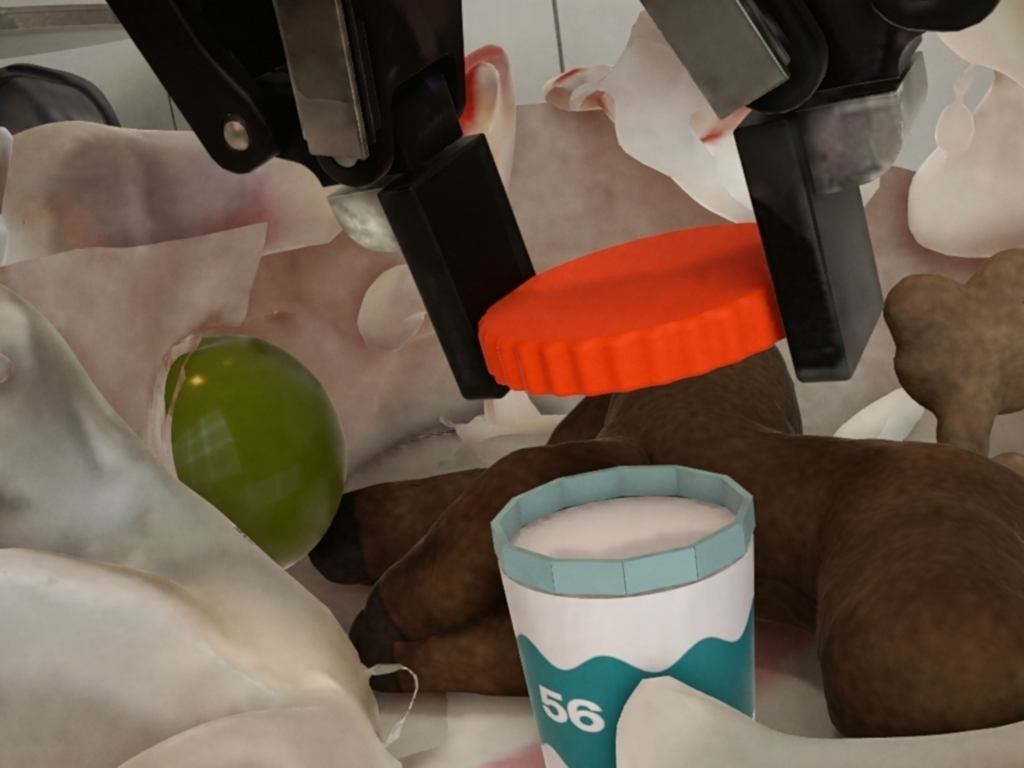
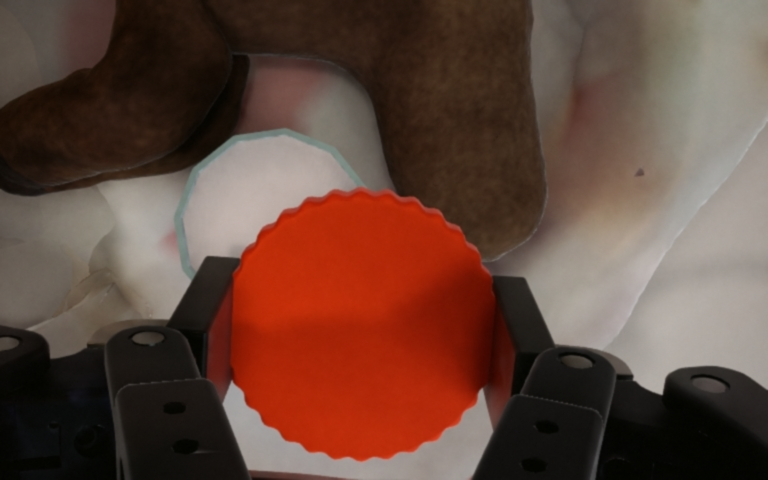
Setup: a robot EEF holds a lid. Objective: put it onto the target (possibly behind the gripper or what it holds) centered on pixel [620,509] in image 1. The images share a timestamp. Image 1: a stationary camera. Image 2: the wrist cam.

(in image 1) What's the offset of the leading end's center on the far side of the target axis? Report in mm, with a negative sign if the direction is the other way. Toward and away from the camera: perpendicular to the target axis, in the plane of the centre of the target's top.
-21.3

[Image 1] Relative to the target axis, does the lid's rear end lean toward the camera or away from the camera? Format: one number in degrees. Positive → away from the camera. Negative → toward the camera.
-5

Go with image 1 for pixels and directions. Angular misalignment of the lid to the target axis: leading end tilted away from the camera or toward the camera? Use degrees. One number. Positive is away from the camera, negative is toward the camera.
5

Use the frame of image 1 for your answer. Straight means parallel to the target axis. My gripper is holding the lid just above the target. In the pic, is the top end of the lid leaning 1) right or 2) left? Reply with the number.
2
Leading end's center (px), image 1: (656, 326)
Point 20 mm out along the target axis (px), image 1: (606, 400)
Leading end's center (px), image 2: (361, 320)
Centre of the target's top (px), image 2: (275, 228)
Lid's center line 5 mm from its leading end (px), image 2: (361, 327)
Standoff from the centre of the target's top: 36.6 mm
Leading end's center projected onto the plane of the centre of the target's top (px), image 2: (349, 296)
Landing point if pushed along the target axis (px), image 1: (680, 551)
